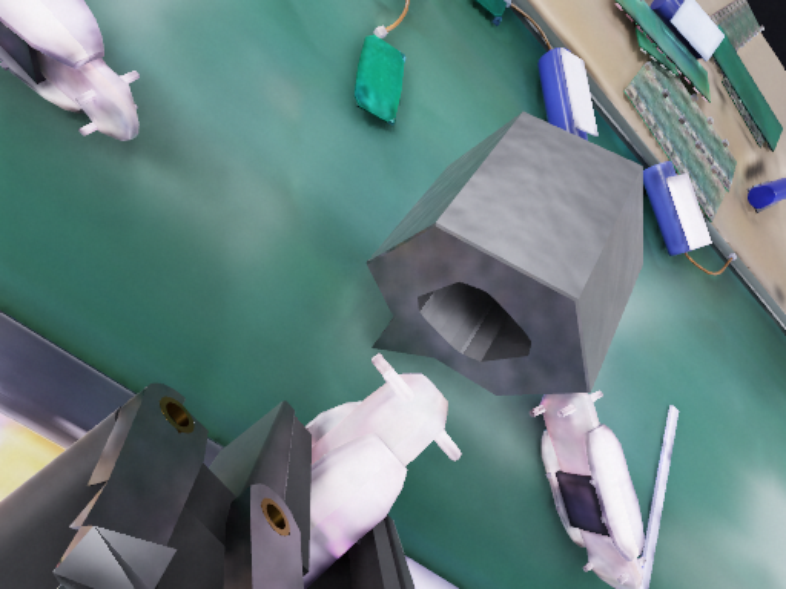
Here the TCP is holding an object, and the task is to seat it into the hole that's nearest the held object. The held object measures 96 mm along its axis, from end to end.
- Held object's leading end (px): (434, 387)
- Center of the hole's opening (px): (470, 325)
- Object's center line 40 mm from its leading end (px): (322, 483)
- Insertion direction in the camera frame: [0.53, -0.69, 0.49]
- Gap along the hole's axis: 23.9 mm
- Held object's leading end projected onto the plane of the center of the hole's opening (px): (472, 325)
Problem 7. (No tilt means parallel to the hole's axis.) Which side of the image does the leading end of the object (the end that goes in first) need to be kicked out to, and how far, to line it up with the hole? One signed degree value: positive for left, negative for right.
17°
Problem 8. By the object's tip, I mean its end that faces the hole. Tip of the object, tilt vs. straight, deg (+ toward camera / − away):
20°
